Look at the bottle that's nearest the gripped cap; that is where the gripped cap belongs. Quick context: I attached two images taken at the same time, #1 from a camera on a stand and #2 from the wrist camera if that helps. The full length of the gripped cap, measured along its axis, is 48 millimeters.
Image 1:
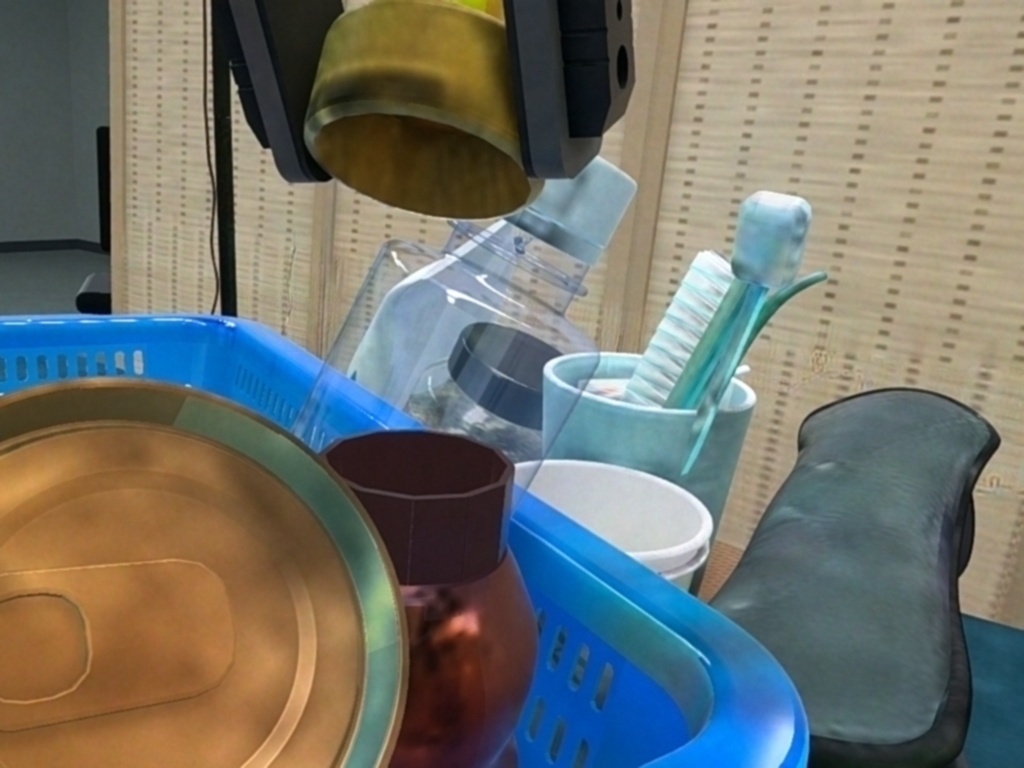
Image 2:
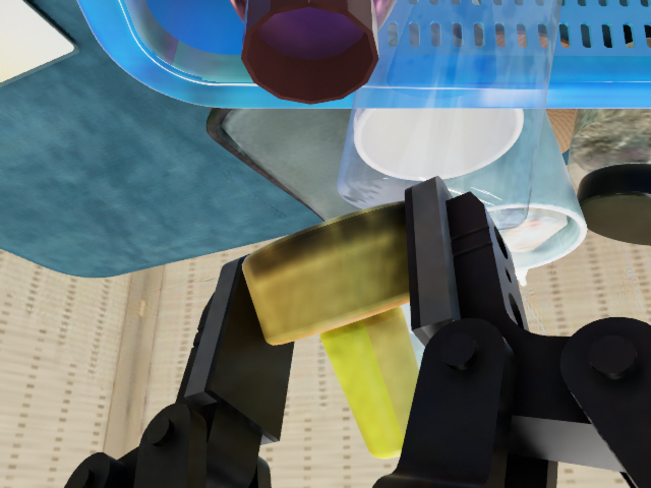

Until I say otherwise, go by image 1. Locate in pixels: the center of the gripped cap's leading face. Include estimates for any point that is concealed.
(423, 172)
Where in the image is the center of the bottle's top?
(417, 459)
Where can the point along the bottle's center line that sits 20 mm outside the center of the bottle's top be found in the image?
(424, 351)
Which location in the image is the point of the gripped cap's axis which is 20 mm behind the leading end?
(445, 67)
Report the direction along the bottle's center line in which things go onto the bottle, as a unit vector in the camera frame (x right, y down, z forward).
[-0.09, 0.96, 0.26]
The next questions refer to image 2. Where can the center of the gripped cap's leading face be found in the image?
(329, 231)
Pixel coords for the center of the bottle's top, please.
(309, 59)
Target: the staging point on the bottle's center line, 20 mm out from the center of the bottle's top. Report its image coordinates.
(309, 121)
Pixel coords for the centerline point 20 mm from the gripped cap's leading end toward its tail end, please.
(360, 319)
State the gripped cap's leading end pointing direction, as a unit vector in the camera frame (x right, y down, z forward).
[-0.32, -0.94, 0.10]
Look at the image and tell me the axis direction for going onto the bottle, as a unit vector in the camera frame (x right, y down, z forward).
[-0.01, -0.90, 0.44]
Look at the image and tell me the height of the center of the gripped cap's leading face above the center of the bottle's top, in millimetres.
49.9
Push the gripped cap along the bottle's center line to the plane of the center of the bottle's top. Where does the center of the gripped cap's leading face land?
(327, 59)
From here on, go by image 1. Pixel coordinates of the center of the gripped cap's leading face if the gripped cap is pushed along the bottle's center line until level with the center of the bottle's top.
(406, 451)
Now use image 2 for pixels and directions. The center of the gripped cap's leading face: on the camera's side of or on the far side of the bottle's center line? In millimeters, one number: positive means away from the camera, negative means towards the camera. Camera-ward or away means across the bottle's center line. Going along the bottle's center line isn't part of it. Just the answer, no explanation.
0.1
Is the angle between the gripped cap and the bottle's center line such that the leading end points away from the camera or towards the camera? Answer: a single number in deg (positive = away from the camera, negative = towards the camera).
-20
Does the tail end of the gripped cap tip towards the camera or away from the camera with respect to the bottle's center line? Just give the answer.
Away
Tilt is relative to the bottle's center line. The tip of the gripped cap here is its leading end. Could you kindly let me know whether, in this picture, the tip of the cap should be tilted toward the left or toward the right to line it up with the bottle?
The tip should be tilted toward the right.
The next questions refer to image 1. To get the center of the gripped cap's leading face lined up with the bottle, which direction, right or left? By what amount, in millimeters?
2.1 mm right
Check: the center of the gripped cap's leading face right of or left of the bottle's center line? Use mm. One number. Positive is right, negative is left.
-2.1
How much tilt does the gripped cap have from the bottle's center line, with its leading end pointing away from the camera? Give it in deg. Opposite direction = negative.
-26
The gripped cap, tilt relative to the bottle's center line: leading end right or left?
Left
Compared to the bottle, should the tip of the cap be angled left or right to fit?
Right.
